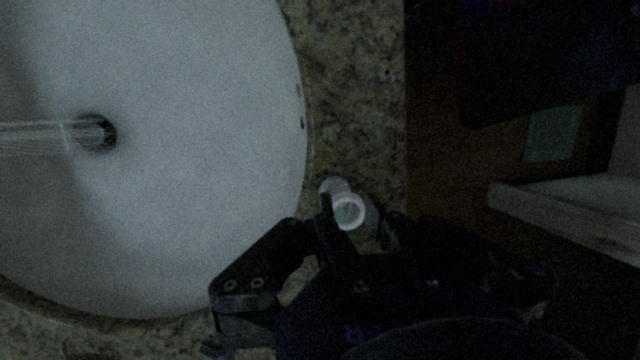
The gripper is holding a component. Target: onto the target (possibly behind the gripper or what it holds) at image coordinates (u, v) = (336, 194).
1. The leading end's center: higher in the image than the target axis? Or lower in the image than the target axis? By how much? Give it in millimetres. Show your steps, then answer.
Leading end at (345, 209), target at (336, 194)
Gap along the axis ≈ 25.6 mm
Pushed straight on, it lands at (338, 199)
Its miss has a component of 4.9 px down in the image
Scale that way ≈ 1.02 px/mm
Offset = 4.9 / 1.02 = 4.8 mm
Final answer: Lower, 4.8 mm

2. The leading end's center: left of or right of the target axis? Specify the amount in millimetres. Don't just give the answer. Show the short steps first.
Leading end at (345, 209), target at (336, 194)
Gap along the axis ≈ 25.6 mm
Pushed straight on, it lands at (338, 199)
Its miss has a component of 2.6 px right
Scale that way ≈ 1.05 px/mm
Offset = 2.6 / 1.05 = 2.5 mm
Final answer: Right, 2.5 mm
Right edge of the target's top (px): (350, 193)
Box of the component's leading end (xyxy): [326, 191, 364, 225]
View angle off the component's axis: 30°
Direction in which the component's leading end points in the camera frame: [-0.06, -0.35, 0.94]
